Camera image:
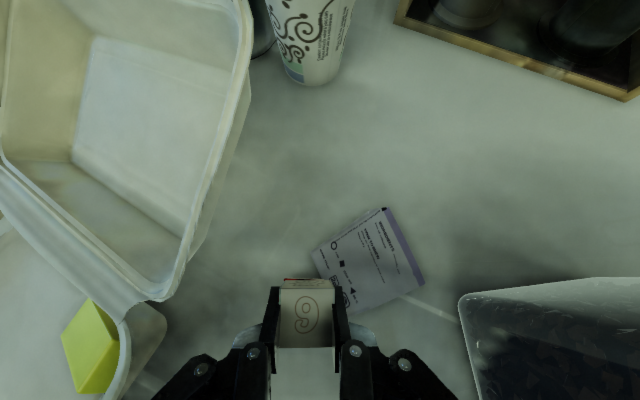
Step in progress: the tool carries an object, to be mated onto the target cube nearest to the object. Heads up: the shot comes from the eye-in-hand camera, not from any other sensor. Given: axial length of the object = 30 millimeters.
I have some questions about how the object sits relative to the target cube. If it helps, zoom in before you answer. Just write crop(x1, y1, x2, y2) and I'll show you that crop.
crop(270, 240, 370, 340)
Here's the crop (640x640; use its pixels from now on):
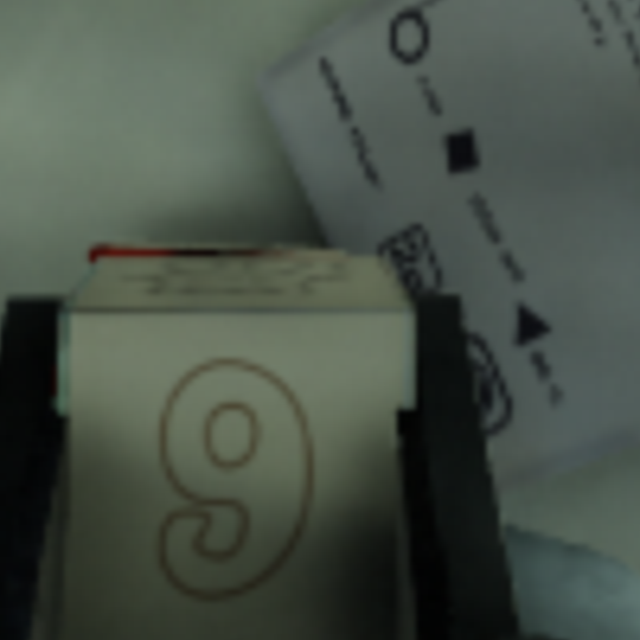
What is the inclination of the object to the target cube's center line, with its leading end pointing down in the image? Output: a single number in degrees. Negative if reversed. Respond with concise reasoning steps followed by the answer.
Leading end at (239, 408)
30 mm back along its center line: (235, 496)
If it were straight, that would be at (227, 454)
The difference has a component of 41.9 px down in the image
At about 13.29 px/mm, that's 41.9 / 13.29 = 3.2 mm
Its back end leans asin(3.2 / 30) = 6° that way, so its leading end points up in the image
Answer: -6
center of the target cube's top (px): (214, 397)
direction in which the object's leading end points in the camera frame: [-0.04, 0.19, 0.98]
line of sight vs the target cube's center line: 7 deg
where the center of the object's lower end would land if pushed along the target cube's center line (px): (241, 400)
